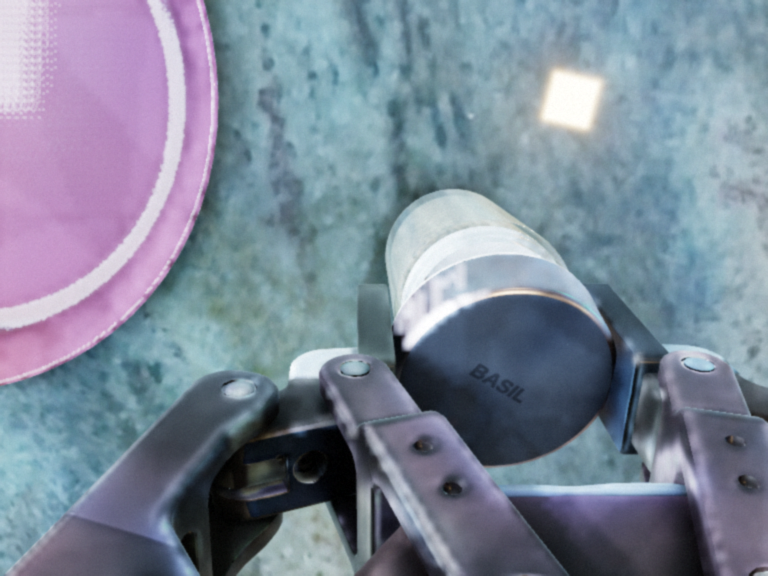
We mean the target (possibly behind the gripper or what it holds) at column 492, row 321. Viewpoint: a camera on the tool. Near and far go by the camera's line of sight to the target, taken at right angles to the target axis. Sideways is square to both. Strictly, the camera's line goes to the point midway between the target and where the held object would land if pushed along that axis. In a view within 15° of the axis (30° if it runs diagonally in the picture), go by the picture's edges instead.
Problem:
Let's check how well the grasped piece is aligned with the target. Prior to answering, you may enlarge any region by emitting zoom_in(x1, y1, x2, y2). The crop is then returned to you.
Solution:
zoom_in(380, 210, 700, 530)
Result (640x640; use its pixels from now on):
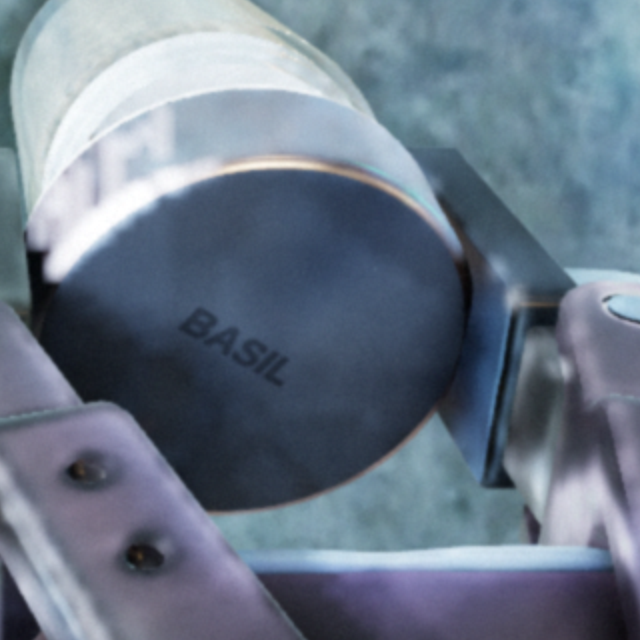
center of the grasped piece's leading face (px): (225, 269)
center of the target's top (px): (224, 222)
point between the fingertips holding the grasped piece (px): (199, 220)
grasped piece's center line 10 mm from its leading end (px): (247, 327)
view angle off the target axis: 19°
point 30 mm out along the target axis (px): (275, 312)
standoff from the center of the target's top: 15 mm
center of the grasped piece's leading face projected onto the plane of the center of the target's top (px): (204, 229)

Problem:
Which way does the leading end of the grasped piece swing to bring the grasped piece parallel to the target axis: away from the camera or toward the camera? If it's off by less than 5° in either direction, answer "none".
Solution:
away

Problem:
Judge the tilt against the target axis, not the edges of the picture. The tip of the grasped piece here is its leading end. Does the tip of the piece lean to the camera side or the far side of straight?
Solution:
It leans to the camera side, by 17°.
